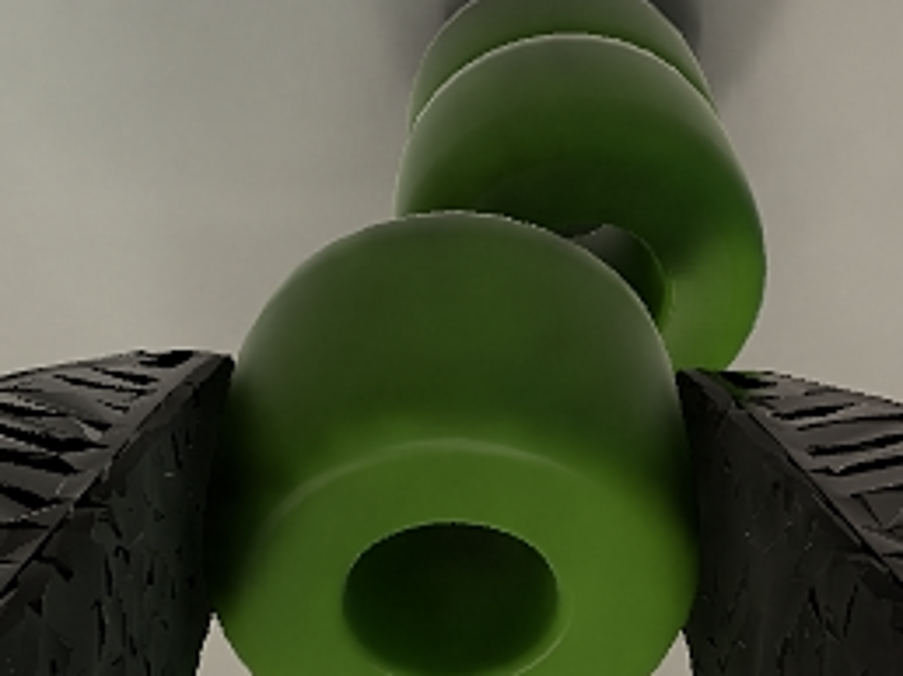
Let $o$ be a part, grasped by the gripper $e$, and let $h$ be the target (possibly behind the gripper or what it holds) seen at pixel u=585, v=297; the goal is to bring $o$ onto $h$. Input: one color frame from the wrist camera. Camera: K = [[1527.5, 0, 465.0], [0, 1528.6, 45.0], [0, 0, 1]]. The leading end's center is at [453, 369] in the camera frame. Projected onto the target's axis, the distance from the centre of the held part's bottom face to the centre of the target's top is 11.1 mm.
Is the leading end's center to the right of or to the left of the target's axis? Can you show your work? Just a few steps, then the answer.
Leading end at [453, 369], target at [585, 297]
Gap along the axis ≈ 11.1 mm
Pushed straight on, it lands at [449, 279]
Its miss has a component of 132.5 px to the left
Scale that way ≈ 13.94 px/mm
Offset = 132.5 / 13.94 = 9.5 mm
So: Left

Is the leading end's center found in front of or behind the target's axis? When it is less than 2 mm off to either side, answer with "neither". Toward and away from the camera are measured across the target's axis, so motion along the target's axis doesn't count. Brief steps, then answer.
Leading end at [453, 369], target at [585, 297]
Gap along the axis ≈ 11.1 mm
Pushed straight on, it lands at [449, 279]
Its miss has a component of 33.7 px toward the viewer
Scale that way ≈ 12.04 px/mm
Offset = 33.7 / 12.04 = 2.8 mm
So: In front

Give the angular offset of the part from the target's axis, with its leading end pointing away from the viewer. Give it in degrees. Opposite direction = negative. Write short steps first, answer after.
Leading end at [453, 369]
10 mm back along its center line: [452, 482]
If it were straight, that would be at [457, 467]
The difference has a component of 14.5 px away from the viewer
At about 13.95 px/mm, that's 14.5 / 13.95 = 1.0 mm
Its tail end leans asin(1.0 / 10) = 6° that way, so its leading end points toward the viewer
So: -6

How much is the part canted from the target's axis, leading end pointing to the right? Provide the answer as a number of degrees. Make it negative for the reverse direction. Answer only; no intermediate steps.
2
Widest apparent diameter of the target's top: 360 px
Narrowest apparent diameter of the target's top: 307 px
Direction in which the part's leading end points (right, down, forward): [0.00, -0.48, 0.88]
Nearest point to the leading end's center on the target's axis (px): [602, 388]
